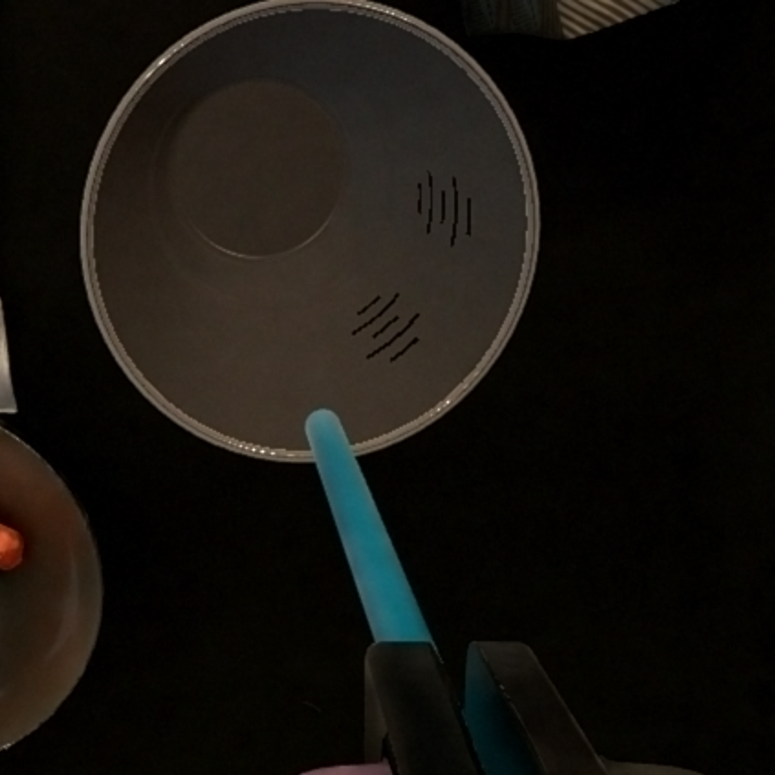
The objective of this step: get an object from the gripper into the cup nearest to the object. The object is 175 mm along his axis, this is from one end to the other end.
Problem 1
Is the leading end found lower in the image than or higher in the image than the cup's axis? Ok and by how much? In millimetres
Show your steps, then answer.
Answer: Leading end at [322, 425], cup at [311, 241]
Gap along the axis ≈ 29.5 mm
Pushed straight in, it lands at [308, 392]
Its miss has a component of 151.3 px down in the image
Scale that way ≈ 4.63 px/mm
Offset = 151.3 / 4.63 = 32.7 mm
Answer: 32.7 mm lower

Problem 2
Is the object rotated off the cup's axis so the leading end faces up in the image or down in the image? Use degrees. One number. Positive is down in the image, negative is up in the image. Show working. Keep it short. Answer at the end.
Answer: Leading end at [322, 425]
50 mm back along its center line: [350, 500]
If it were straight, that would be at [351, 496]
The difference has a component of 4.7 px down in the image
At about 5.65 px/mm, that's 4.7 / 5.65 = 0.8 mm
Its tail end leans asin(0.8 / 50) = 1° that way, so its leading end points up in the image
Answer: -1
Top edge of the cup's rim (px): [316, 5]
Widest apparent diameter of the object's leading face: 35 px
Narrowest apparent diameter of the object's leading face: 34 px
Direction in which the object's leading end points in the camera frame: [-0.03, -0.36, 0.93]
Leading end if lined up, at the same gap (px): [325, 260]
